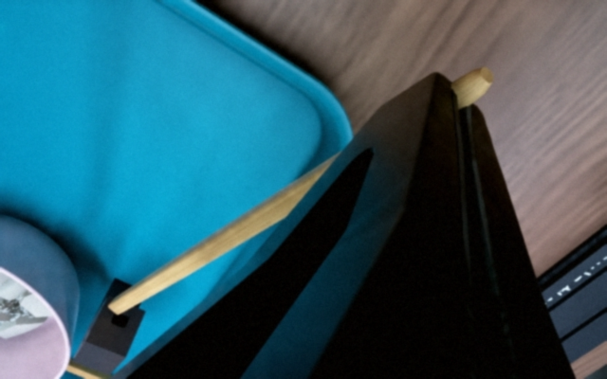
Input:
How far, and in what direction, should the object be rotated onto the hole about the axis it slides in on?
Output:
14.8 degrees counterclockwise
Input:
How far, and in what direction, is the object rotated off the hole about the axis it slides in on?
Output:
14.8 degrees clockwise
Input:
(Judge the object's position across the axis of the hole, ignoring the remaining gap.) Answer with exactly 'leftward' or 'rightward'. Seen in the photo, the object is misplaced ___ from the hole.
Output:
leftward
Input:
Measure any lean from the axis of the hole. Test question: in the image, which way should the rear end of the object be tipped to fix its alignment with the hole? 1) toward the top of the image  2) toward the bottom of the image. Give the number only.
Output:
1
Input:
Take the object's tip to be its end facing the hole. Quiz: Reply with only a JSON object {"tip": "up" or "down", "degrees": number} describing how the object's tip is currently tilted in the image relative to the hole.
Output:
{"tip": "up", "degrees": 11.7}
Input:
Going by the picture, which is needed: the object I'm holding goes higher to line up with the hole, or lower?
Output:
lower
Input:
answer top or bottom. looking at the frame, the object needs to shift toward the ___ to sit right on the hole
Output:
bottom
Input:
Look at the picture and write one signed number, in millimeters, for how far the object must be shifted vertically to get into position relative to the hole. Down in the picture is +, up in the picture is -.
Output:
+4.6 mm
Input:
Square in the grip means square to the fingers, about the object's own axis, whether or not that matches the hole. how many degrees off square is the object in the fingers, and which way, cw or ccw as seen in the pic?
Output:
11.2° cw
